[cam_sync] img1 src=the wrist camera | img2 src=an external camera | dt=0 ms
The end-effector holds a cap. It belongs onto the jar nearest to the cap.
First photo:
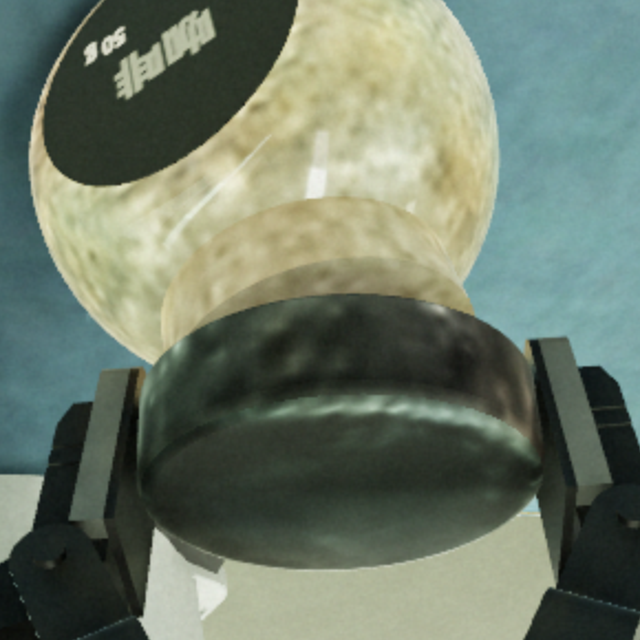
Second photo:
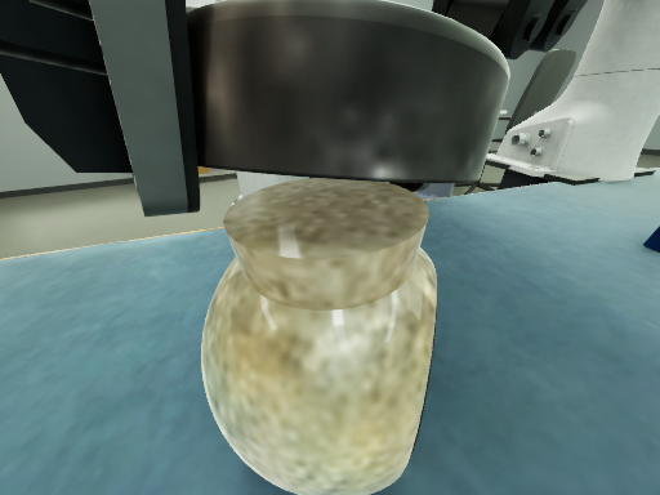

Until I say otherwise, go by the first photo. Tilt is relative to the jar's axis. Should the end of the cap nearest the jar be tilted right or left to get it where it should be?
left
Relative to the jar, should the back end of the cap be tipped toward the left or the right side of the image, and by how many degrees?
Toward the right side, 11 degrees
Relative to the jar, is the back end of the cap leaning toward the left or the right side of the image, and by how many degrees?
Toward the left side, 11 degrees
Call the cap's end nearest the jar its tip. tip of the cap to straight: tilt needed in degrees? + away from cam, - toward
+3°
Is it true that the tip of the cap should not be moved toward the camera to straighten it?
Yes
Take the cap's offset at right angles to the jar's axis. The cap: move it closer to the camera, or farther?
Farther
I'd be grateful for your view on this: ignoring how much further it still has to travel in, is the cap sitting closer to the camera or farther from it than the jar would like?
closer
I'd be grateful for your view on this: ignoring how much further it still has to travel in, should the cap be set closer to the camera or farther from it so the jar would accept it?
farther
